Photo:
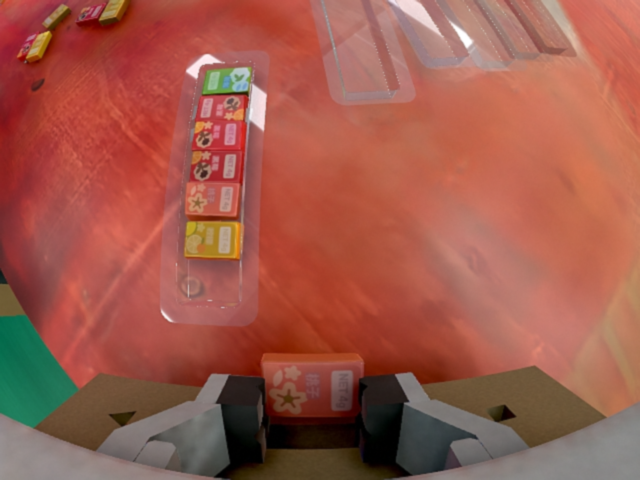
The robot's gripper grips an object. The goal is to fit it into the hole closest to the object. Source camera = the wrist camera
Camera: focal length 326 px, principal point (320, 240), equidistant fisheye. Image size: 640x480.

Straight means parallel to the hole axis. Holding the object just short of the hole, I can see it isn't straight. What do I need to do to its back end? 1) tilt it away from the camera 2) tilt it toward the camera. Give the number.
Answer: 2
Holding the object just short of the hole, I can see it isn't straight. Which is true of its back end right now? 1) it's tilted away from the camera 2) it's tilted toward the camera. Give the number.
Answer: 1
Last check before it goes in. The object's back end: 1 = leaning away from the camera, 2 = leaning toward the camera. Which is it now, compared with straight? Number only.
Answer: 1
